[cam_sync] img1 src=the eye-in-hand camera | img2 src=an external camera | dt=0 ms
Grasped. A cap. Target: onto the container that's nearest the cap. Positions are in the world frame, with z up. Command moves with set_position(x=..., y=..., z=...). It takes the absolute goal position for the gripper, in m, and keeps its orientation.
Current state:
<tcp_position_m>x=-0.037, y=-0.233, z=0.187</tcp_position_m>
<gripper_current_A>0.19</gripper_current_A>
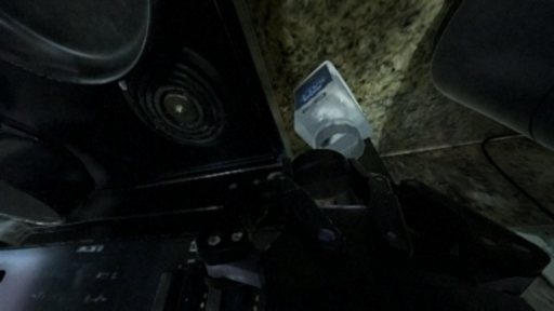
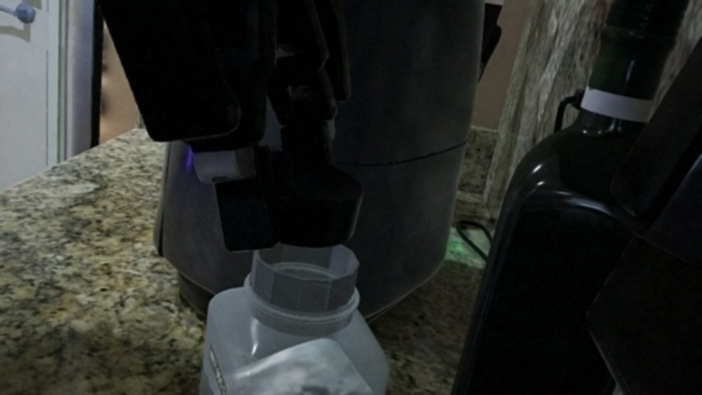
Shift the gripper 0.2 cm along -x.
set_position(x=-0.039, y=-0.233, z=0.187)
